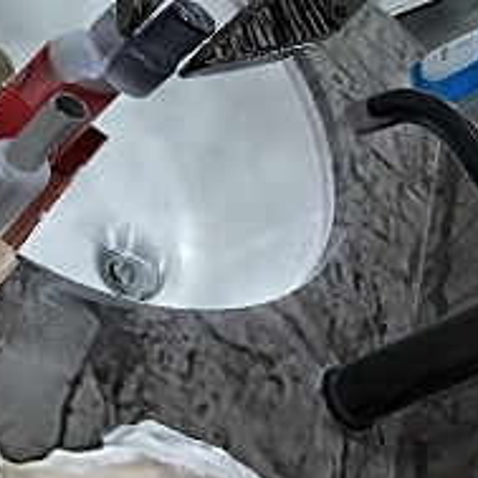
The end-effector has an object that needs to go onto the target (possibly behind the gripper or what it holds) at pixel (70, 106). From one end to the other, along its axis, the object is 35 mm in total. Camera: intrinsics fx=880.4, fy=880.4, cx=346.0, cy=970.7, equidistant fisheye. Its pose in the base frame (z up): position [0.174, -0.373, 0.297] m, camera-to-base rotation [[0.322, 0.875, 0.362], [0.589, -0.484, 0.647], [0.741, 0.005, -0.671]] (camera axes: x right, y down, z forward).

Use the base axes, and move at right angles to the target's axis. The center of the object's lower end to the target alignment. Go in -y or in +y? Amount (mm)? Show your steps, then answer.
Move right ≈ -7.1 mm, along [0.69, 0.72, 0.00]
Move away from the camera ≈ -2.0 mm, along [-0.72, 0.69, 0.00]
y: -7.1 × 0.72 + -2.0 × 0.69 = -6.5 mm
=> -y, 6.5 mm
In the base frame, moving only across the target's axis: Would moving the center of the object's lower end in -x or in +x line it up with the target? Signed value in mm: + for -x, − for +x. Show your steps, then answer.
Move right ≈ -7.1 mm, along [0.69, 0.72, 0.00]
Move away from the camera ≈ -2.0 mm, along [-0.72, 0.69, 0.00]
x: -7.1 × 0.69 + -2.0 × -0.72 = -3.5 mm
=> 3.5
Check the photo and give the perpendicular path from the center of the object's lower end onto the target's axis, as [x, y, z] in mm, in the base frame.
[-3.5, -6.5, 0.0]
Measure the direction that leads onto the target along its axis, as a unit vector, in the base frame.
[0.00, 0.00, -1.00]
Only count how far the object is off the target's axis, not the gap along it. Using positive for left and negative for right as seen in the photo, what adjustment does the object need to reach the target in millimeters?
+7.1 mm
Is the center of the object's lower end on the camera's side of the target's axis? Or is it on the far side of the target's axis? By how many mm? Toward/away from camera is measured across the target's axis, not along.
far side, 2.0 mm
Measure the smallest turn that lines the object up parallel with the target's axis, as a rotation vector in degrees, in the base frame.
[1, 1, 0]
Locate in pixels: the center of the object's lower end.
(126, 78)
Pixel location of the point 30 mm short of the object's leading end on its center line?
(185, 24)
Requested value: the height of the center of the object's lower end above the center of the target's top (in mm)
21.7 mm
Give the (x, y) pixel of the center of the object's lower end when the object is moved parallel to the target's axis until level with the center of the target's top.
(88, 115)
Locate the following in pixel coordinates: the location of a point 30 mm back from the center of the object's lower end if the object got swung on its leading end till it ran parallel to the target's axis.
(185, 24)
